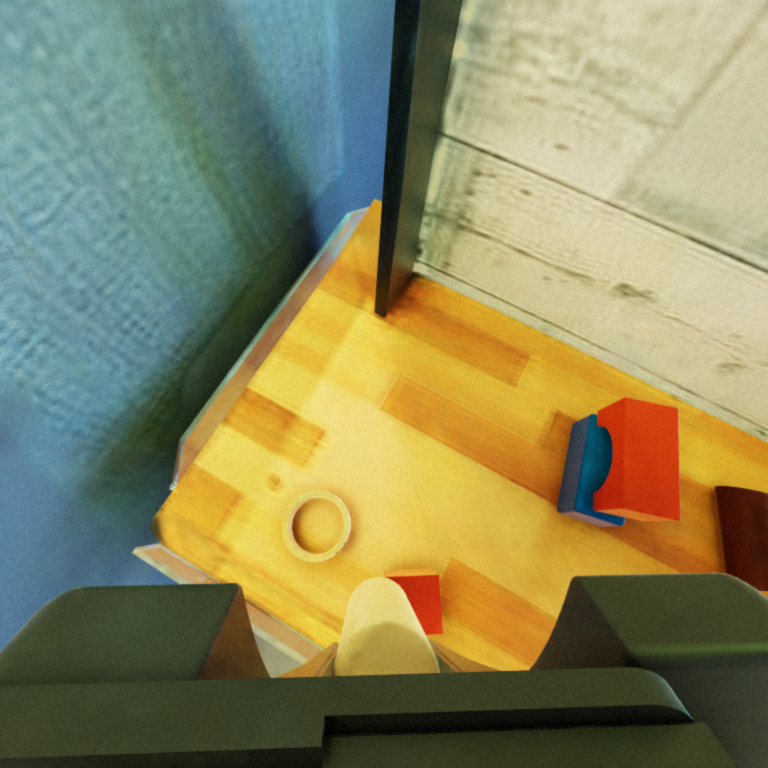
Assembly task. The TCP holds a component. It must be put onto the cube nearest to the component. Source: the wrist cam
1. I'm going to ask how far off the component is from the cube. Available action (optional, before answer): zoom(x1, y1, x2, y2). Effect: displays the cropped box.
zoom(280, 480, 500, 700)
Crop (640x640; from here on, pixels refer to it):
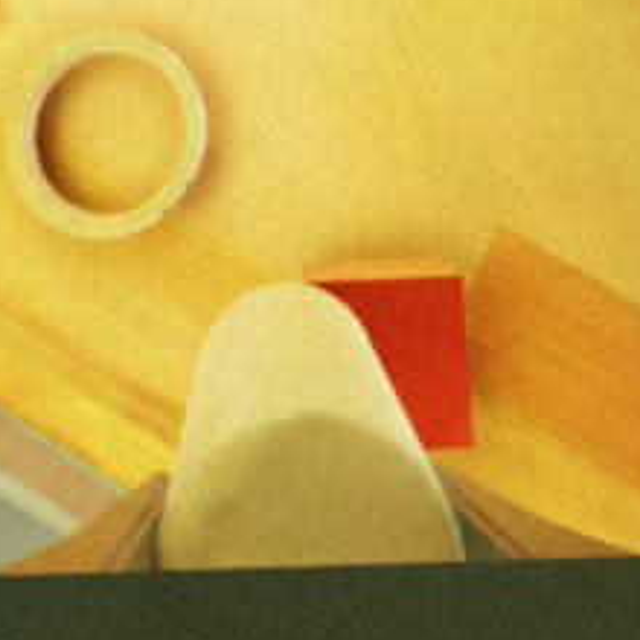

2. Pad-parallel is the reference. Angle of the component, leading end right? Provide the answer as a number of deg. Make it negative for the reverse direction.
0

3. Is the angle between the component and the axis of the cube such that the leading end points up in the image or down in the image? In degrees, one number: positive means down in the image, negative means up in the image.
-1

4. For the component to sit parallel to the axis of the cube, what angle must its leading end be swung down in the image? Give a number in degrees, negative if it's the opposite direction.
+1

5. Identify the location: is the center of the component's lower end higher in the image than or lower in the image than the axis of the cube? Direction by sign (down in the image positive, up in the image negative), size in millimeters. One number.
-2.0

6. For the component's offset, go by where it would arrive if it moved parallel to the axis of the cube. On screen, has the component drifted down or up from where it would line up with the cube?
Up
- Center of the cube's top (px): [389, 364]
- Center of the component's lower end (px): [286, 379]
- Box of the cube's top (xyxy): [306, 275, 475, 457]
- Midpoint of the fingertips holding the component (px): [288, 503]
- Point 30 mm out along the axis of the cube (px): [408, 399]
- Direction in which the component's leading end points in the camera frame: [-0.04, 0.30, 0.95]

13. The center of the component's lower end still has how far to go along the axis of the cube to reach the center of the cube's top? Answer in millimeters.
Hard to tell when looking along the axis: probably 10 to 35 mm. A look from the side would help.
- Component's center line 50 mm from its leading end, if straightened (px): [292, 459]
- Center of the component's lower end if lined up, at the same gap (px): [404, 393]
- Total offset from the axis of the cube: 19.0 mm
